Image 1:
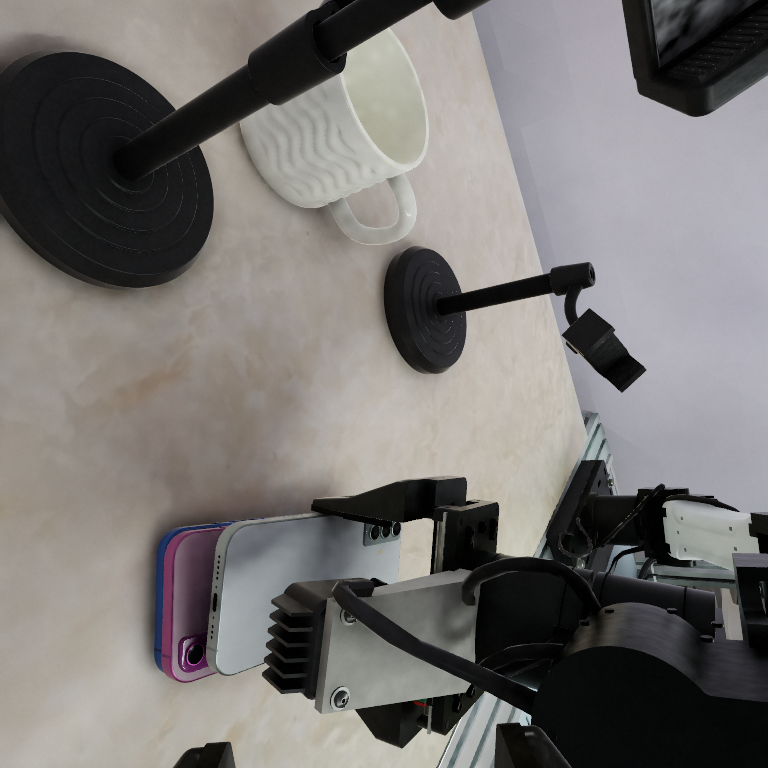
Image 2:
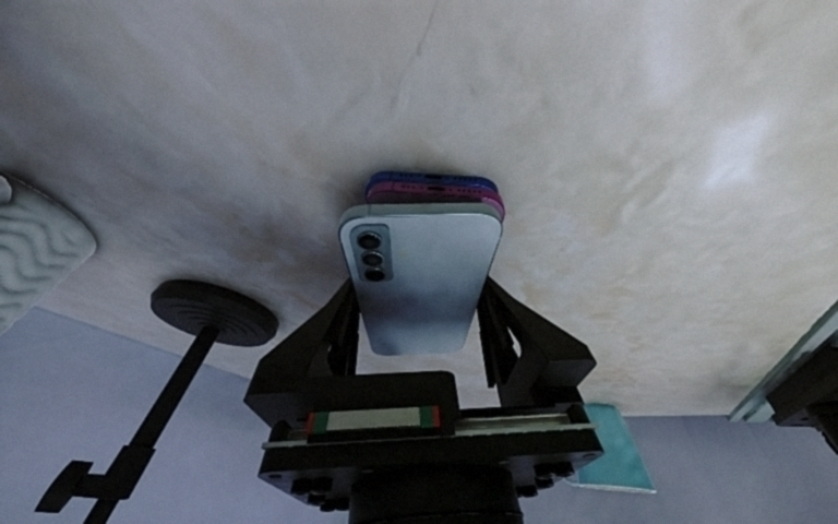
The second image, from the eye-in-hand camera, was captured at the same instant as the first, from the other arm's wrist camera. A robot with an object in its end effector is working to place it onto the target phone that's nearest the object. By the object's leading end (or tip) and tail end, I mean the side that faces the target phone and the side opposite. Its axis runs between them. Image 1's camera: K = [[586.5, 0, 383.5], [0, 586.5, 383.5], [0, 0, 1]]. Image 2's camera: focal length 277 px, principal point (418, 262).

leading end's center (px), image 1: (315, 575)
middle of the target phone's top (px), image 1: (284, 584)
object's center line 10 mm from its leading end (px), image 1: (329, 578)
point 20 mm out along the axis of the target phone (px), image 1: (309, 587)
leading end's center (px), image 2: (418, 297)
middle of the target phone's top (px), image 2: (428, 282)
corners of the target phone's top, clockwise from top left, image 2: (360, 188), (511, 198), (465, 333), (384, 326)
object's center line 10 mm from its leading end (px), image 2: (419, 311)
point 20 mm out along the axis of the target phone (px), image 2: (426, 308)
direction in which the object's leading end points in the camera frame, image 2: [-0.05, -0.77, 0.64]
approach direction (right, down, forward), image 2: [0.09, -0.77, 0.63]
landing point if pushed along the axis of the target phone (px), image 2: (420, 275)
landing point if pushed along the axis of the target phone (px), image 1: (294, 572)

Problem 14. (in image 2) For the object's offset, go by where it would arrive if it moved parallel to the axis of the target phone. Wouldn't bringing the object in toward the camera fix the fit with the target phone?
No

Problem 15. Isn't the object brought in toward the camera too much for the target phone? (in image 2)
Yes

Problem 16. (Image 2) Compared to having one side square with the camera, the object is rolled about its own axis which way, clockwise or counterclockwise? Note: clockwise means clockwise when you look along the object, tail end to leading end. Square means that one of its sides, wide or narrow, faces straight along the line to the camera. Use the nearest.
clockwise

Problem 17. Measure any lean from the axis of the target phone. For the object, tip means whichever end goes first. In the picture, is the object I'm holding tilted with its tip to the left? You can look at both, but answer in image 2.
Yes

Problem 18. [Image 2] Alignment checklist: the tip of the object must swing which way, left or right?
right
